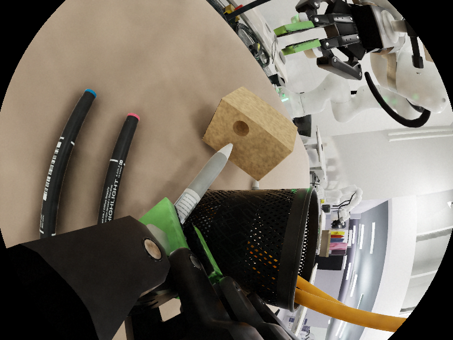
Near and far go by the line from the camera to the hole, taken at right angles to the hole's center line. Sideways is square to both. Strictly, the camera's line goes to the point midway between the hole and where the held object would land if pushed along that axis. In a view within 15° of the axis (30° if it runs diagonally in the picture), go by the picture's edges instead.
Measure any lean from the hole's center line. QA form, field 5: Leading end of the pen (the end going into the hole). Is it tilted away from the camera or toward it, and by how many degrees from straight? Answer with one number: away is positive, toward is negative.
-5°

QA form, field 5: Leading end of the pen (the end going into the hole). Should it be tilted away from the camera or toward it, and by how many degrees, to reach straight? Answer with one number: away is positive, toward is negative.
5°

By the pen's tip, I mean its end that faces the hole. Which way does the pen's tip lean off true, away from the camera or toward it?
Toward

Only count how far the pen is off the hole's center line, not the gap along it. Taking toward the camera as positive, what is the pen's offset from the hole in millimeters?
-7 mm
